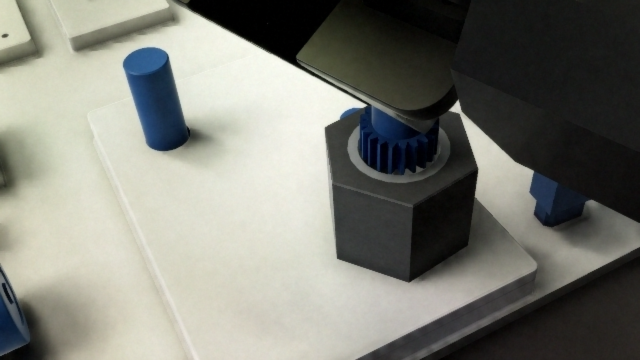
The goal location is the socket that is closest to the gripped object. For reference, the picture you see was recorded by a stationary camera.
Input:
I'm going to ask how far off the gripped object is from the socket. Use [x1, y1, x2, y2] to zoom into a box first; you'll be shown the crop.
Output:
[330, 60, 490, 220]
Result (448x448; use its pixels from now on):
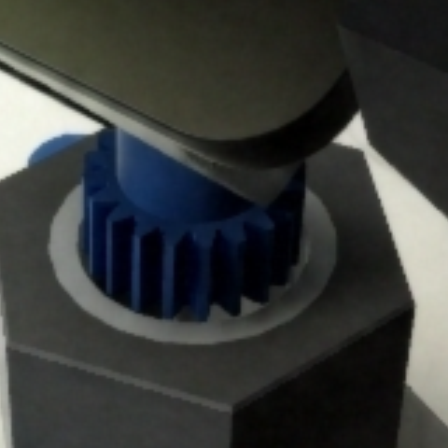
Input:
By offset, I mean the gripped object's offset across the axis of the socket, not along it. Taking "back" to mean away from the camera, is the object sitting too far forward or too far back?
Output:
too far forward
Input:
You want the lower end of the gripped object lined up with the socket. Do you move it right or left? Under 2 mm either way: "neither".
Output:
neither
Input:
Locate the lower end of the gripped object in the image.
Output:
(190, 244)
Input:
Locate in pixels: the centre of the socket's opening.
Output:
(192, 241)
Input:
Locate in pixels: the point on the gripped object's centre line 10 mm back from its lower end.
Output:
(194, 173)
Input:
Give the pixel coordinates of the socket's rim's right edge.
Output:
(309, 243)
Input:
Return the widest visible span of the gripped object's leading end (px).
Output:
215 px
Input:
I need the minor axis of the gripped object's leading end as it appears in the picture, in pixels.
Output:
148 px
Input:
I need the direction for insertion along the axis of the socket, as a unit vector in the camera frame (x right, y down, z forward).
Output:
[0.06, 0.70, 0.71]
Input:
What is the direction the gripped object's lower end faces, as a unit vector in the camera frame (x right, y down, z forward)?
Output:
[0.04, 0.69, 0.72]
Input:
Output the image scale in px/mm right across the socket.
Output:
9.5
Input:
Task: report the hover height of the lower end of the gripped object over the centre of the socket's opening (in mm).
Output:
2 mm
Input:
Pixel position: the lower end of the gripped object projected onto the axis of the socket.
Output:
(192, 229)
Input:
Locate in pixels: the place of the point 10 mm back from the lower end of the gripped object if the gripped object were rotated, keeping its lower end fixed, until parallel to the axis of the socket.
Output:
(192, 172)
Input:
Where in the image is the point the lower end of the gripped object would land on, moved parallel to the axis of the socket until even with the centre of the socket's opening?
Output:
(190, 256)
